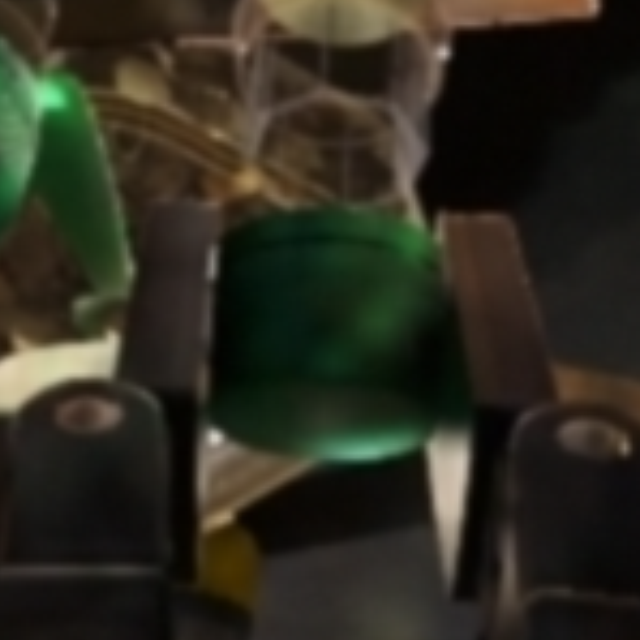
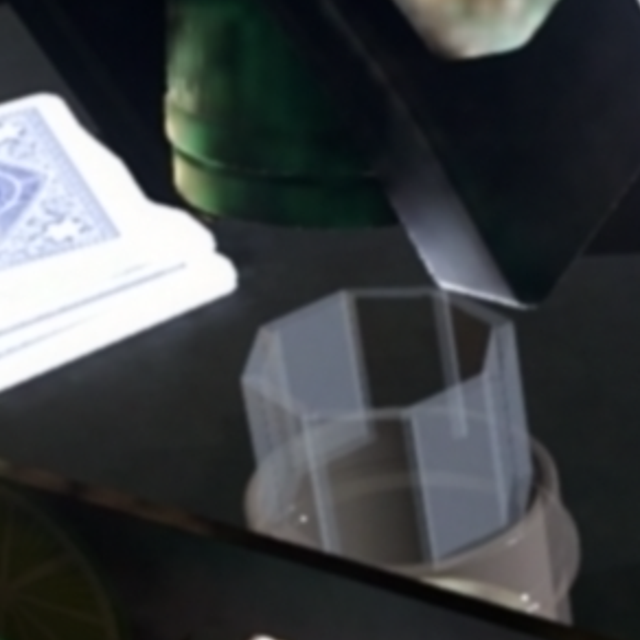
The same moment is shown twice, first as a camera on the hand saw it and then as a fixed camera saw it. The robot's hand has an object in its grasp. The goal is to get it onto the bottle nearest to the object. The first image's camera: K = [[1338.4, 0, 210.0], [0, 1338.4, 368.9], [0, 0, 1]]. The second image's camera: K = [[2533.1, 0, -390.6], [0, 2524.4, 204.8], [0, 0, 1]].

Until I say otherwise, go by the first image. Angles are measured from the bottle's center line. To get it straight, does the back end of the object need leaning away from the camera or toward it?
Toward the camera
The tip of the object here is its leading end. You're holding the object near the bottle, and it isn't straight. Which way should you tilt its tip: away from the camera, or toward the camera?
away
